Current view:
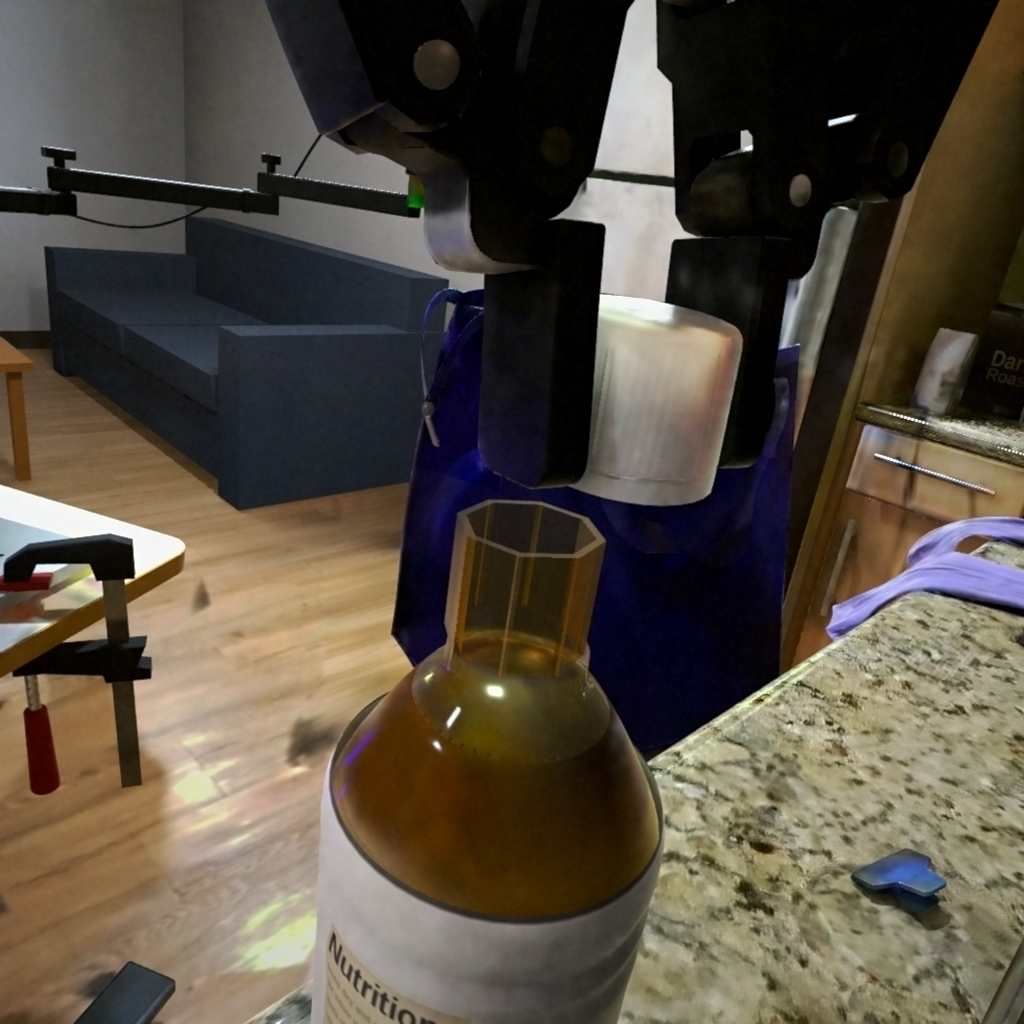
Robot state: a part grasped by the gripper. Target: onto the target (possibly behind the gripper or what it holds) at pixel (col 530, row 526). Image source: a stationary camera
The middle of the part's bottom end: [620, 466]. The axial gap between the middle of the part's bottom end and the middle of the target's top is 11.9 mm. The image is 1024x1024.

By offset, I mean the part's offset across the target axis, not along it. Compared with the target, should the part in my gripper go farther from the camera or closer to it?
It should go closer to the camera.
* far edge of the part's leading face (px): [621, 437]
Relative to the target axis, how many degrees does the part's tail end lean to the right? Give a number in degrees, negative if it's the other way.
+1
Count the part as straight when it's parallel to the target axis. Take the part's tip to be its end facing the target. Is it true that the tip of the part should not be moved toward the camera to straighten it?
No
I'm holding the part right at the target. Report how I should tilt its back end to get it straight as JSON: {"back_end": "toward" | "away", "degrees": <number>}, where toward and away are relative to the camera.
{"back_end": "away", "degrees": 3}
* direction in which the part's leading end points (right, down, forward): [-0.14, 0.90, 0.41]
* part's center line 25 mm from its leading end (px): [652, 314]
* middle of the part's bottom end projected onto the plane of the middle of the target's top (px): [607, 531]
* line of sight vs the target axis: 68°
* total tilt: 3°
